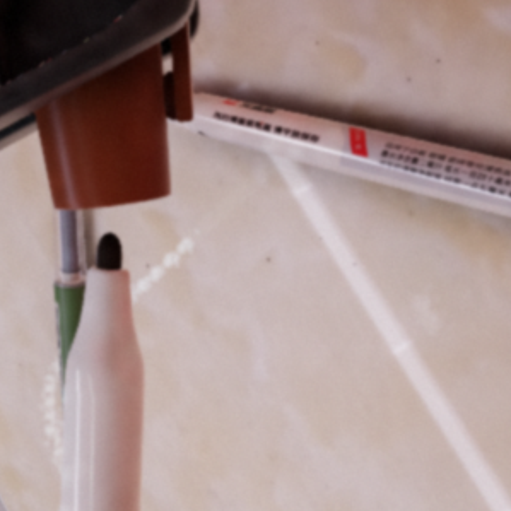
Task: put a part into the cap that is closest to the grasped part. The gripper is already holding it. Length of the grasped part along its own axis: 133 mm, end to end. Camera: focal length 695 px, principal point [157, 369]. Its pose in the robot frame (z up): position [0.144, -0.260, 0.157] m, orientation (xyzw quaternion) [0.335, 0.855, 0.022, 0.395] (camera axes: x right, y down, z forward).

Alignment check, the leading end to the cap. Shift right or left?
Right
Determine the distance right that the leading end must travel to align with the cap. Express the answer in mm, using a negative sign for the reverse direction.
0.6
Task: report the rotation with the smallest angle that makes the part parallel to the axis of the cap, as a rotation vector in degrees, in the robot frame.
[-5, 5, 7]
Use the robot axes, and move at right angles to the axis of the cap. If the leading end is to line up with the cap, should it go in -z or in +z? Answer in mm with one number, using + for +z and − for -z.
1.4
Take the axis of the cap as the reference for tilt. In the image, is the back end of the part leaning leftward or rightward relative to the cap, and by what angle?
Leftward, 10°
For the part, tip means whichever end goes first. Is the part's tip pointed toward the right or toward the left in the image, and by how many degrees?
Toward the right, 10°
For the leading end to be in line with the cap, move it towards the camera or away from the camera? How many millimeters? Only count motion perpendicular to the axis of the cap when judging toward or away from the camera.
Hard to tell from this view: somewhere between 11.0 mm towards and 1.0 mm towards. I'd look again from closer, or from another side.
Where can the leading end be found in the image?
[110, 232]
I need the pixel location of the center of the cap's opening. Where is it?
[113, 202]
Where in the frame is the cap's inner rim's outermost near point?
[113, 205]
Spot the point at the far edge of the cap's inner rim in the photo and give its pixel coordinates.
[112, 198]
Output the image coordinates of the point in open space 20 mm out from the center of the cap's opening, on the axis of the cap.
[140, 407]
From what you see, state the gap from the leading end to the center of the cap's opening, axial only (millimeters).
3.0 mm
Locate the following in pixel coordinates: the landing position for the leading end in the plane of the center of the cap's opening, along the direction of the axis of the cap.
[105, 200]
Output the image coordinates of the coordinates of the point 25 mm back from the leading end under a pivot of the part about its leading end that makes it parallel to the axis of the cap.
[142, 468]
